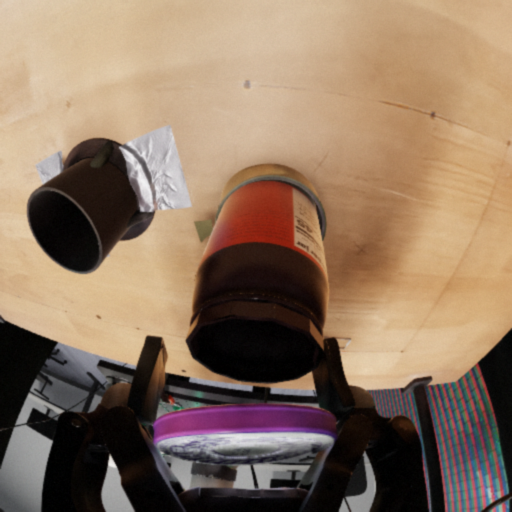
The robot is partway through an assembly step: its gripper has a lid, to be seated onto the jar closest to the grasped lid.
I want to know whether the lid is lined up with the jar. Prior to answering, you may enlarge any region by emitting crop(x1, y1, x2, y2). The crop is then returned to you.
crop(100, 190, 400, 490)
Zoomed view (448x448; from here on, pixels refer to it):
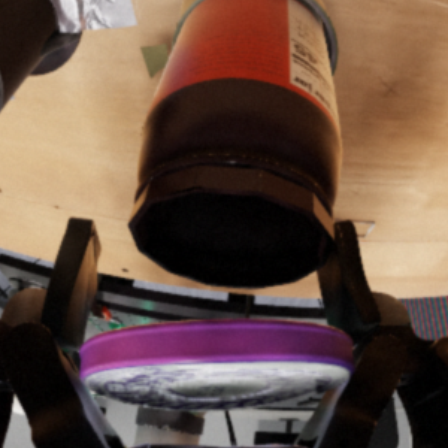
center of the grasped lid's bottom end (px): [217, 364]
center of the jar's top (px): [228, 249]
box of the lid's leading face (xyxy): [80, 317, 352, 389]
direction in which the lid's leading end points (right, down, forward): [-0.06, -0.60, 0.80]
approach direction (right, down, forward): [0.10, -0.63, 0.77]
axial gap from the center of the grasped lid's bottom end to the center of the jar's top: 35 mm
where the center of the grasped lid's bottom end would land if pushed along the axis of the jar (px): [231, 248]

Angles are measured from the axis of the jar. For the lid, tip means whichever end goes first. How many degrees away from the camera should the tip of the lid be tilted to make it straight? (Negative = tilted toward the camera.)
-3°

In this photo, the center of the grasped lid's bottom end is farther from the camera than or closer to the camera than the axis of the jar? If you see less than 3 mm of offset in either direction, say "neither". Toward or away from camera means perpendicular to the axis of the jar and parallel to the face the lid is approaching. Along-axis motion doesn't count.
neither

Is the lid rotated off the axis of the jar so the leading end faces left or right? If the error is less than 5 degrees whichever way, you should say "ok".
left

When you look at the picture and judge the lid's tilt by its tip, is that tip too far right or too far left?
The tip is too far left.
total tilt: 9 degrees
